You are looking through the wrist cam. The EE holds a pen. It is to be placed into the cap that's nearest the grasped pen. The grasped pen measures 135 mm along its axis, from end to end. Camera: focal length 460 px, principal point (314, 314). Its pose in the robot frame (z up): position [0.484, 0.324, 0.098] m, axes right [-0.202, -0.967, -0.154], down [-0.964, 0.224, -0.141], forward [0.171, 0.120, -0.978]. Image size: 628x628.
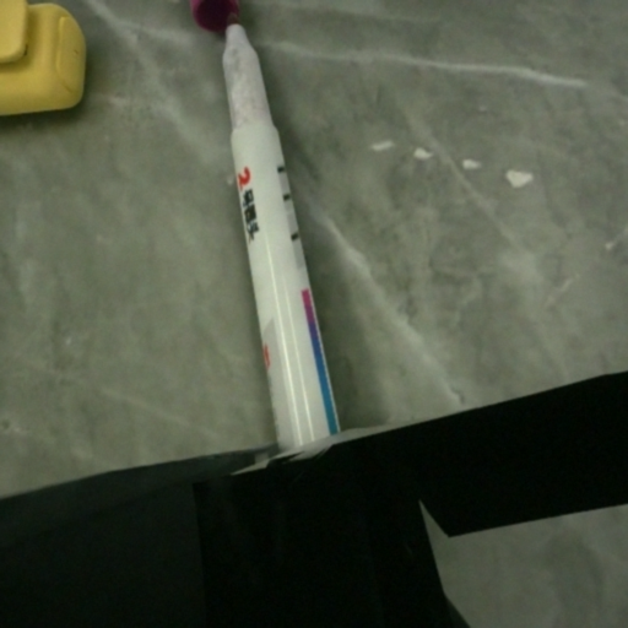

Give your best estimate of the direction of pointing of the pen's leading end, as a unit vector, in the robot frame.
[0.99, 0.01, -0.14]
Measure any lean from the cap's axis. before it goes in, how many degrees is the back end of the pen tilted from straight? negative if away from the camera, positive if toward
+8°
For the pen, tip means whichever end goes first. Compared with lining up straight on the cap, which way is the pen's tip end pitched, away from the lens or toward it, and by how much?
Away from the lens, 8°
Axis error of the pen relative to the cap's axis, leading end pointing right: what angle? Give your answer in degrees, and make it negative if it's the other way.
1
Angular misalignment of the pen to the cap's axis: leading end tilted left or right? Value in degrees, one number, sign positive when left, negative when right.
-1
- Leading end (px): (232, 14)
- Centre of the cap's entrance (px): (216, 14)
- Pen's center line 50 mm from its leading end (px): (265, 197)
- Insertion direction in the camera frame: [-0.20, -0.96, 0.17]
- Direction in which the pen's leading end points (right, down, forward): [-0.19, -0.93, 0.31]
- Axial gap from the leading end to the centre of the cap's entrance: 0.9 mm
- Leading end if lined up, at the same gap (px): (217, 17)
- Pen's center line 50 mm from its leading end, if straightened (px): (272, 213)
